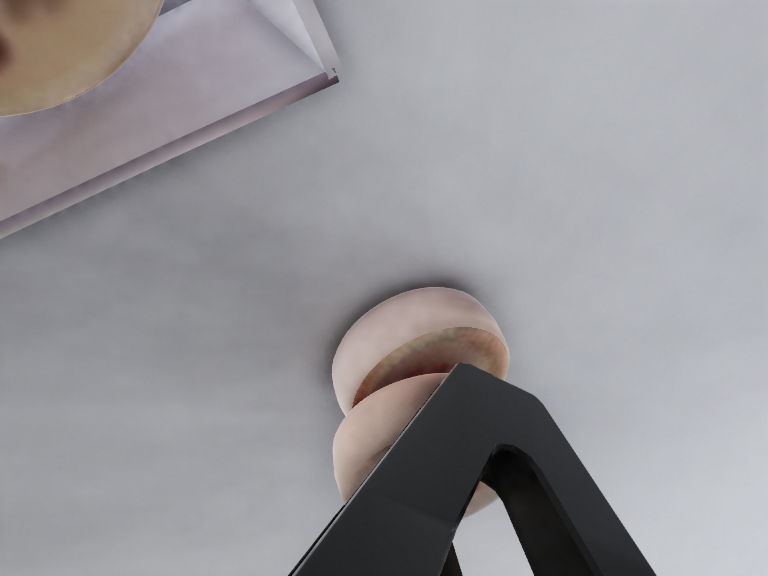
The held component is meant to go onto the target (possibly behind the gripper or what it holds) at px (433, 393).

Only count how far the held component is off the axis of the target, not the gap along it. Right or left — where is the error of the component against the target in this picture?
Left
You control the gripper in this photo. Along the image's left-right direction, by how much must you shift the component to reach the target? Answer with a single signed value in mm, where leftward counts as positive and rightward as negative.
-4.1 mm
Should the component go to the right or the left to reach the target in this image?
The right
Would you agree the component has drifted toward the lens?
No
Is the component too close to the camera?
No.
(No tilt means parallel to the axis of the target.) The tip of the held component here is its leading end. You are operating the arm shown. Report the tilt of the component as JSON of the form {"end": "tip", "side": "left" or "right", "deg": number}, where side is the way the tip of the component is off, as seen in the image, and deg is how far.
{"end": "tip", "side": "right", "deg": 8.4}
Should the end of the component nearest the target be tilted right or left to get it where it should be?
left
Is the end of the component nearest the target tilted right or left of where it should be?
right
